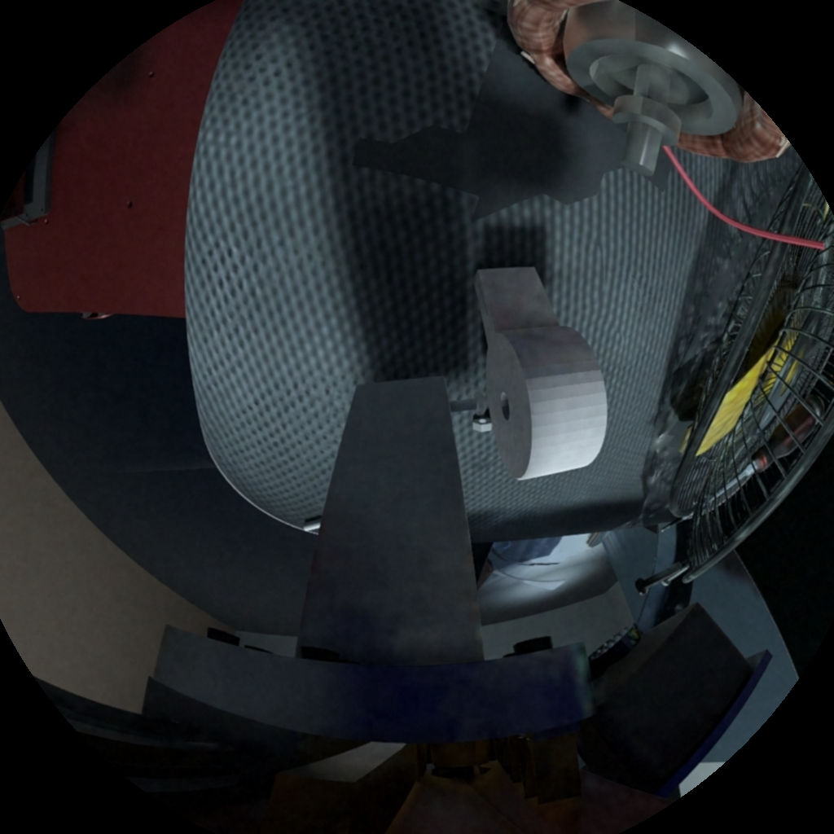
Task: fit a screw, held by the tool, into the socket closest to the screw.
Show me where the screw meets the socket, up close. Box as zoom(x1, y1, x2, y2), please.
zoom(430, 330, 540, 440)
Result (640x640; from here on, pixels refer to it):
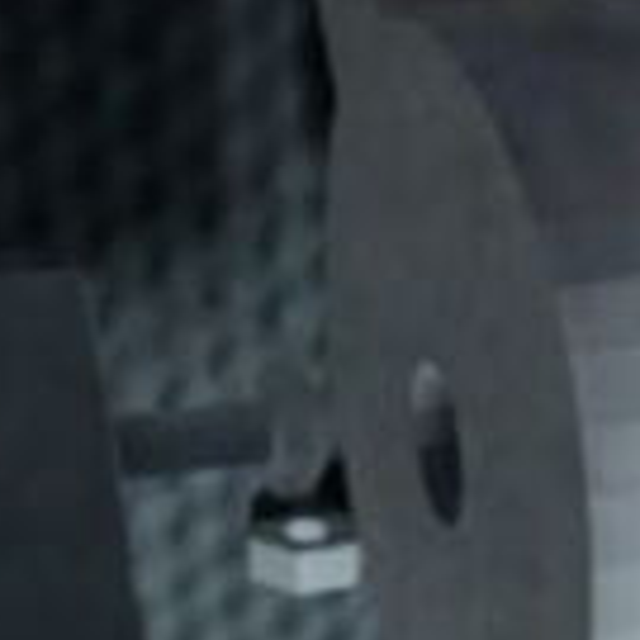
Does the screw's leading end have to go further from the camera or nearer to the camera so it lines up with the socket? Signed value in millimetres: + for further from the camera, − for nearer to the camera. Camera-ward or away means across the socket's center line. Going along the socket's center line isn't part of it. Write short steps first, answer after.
Leading end at (322, 423), socket at (437, 445)
Gap along the axis ≈ 4.7 mm
Pushed straight in, it lands at (415, 409)
Its miss has a component of 16.1 px further from the camera
Scale that way ≈ 5.54 px/mm
Offset = 16.1 / 5.54 = 2.9 mm
=> -2.9
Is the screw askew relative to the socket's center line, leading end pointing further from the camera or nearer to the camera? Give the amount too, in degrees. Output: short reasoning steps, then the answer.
Leading end at (322, 423)
10 mm back along its center line: (117, 448)
If it were straight, that would be at (118, 453)
The difference has a component of 0.1 px further from the camera
At about 2.19 px/mm, that's 0.1 / 2.19 = 0.0 mm
Its rear end leans asin(0.0 / 10) = 0° that way
=> 0°
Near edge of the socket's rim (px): (460, 442)
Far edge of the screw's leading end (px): (309, 425)
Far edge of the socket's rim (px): (415, 447)
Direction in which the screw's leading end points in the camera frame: [0.99, -0.12, -0.01]
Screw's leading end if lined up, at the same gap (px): (341, 459)
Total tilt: 1°
